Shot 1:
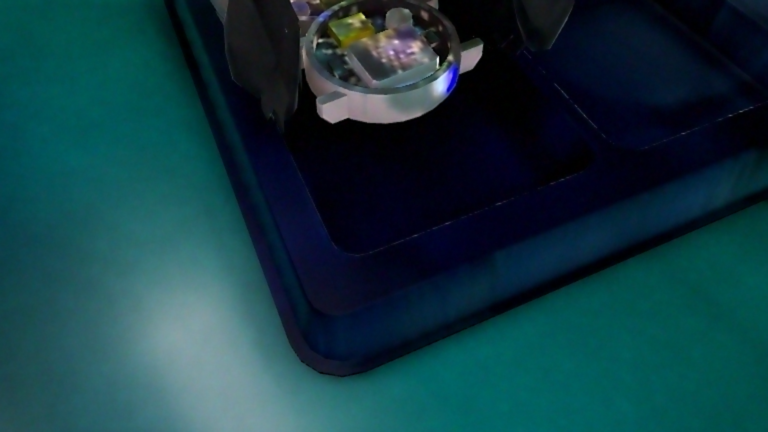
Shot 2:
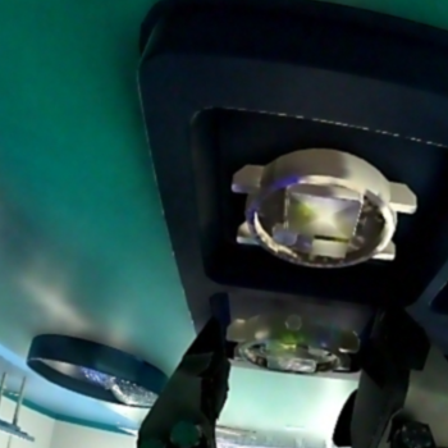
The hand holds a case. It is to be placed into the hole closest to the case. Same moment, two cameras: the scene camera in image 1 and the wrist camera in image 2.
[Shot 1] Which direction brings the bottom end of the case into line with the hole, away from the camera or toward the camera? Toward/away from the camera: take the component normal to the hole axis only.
Toward

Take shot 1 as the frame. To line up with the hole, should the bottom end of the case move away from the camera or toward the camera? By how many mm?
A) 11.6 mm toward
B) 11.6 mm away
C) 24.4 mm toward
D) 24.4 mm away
A

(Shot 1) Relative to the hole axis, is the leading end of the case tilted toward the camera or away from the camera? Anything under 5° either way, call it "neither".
neither

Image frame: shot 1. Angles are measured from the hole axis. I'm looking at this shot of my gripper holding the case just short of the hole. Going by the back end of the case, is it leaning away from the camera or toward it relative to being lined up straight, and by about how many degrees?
Toward the camera, 2°
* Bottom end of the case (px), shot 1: [382, 73]
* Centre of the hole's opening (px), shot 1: [414, 112]
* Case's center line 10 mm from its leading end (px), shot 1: [381, 39]
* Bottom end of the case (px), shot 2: [294, 332]
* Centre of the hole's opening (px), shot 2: [297, 341]
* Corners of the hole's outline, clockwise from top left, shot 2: [209, 290], [403, 316], [356, 374], [221, 357]
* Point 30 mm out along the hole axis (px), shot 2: [289, 419]
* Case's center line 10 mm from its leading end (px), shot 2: [291, 359]
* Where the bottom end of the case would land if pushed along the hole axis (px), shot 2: [294, 326]
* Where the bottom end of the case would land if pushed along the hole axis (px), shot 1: [382, 80]

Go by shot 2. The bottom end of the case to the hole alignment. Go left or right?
Right

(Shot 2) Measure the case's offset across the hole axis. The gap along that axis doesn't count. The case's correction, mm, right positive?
1.3 mm
